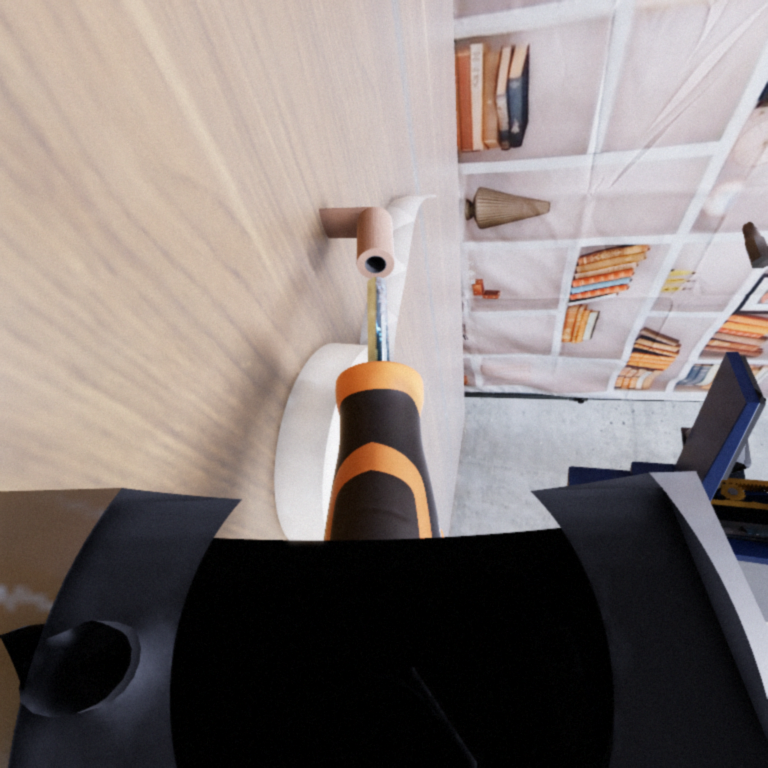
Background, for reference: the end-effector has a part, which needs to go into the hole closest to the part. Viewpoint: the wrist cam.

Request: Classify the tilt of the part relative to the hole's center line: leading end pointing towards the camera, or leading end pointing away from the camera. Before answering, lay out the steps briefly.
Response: If it were straight, the part would be seen about 42° from end-on
It's seen about 46° from end-on
Its back end leans 46 - 42 = 4° away from the camera, so its leading end points towards the camera
Answer: Towards
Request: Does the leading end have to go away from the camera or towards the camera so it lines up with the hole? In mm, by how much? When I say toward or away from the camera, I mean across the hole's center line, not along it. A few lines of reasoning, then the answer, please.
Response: Leading end at [376, 283], hole at [375, 264]
Gap along the axis ≈ 11.5 mm
Pushed straight in, it lands at [376, 265]
Its miss has a component of 1.0 px away from the camera
Scale that way ≈ 1.8 px/mm
Offset = 1.0 / 1.8 = 0.6 mm
Answer: Towards, 0.6 mm
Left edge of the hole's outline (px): [365, 264]
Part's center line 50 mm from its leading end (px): [379, 384]
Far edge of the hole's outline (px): [375, 272]
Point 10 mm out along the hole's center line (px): [375, 280]
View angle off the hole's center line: 39°
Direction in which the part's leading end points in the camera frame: [-0.03, -0.87, 0.49]
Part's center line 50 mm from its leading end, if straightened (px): [379, 378]
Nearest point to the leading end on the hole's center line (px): [376, 282]
